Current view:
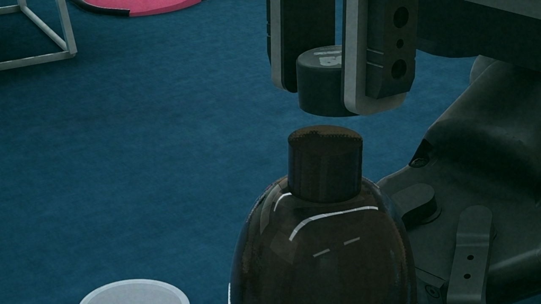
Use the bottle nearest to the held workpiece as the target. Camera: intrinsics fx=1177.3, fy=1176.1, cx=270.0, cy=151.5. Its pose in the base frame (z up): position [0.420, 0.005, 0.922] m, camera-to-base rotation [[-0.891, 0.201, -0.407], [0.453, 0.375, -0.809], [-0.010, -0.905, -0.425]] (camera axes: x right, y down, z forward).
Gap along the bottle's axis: 9.1 mm
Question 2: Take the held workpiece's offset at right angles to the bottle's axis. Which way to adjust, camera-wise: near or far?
Near.
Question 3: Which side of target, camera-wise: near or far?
Far.
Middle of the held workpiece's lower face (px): [341, 103]
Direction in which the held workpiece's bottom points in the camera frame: [0.06, 0.93, 0.36]
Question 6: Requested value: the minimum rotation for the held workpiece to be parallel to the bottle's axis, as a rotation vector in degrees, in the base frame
[-5, 0, 0]
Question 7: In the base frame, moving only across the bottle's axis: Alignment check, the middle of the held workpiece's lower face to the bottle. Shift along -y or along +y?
+y
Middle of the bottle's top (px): [325, 139]
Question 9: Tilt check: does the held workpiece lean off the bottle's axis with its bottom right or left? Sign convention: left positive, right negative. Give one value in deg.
-3
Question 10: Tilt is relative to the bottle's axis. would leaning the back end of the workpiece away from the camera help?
no
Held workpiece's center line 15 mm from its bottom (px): [339, 58]
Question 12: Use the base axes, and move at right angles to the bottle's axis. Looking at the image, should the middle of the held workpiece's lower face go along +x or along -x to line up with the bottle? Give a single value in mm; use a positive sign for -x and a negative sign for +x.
-8.8
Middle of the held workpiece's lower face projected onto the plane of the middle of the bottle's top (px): [341, 128]
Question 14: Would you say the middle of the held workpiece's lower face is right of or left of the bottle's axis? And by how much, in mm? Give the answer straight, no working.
Right, 5.1 mm
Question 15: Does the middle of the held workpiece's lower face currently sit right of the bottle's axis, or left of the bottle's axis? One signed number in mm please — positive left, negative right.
-5.1
